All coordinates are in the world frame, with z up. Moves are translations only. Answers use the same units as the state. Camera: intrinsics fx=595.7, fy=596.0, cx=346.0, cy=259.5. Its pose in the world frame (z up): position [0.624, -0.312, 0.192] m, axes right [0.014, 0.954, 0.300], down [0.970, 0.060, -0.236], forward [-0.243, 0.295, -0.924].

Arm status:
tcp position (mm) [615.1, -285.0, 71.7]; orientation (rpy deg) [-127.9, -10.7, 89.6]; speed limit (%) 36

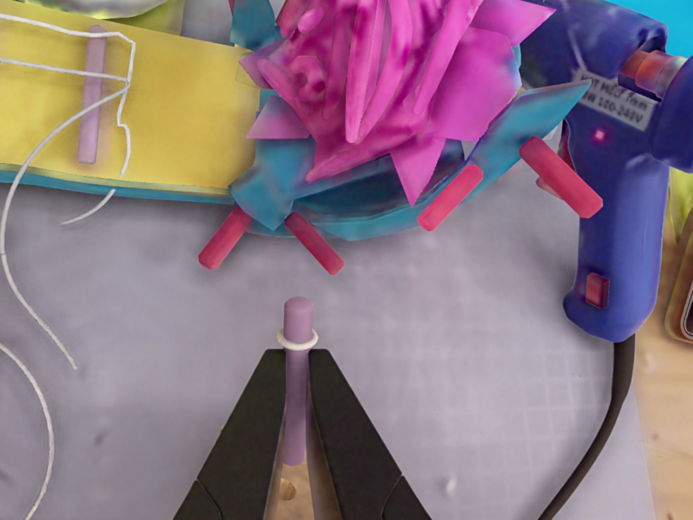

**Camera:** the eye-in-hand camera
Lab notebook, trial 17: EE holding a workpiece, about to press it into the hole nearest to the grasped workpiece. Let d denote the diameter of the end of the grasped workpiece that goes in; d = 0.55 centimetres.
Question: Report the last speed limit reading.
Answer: 36%
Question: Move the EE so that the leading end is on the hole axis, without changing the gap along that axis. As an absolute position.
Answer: [615.0, -284.8, 71.5]
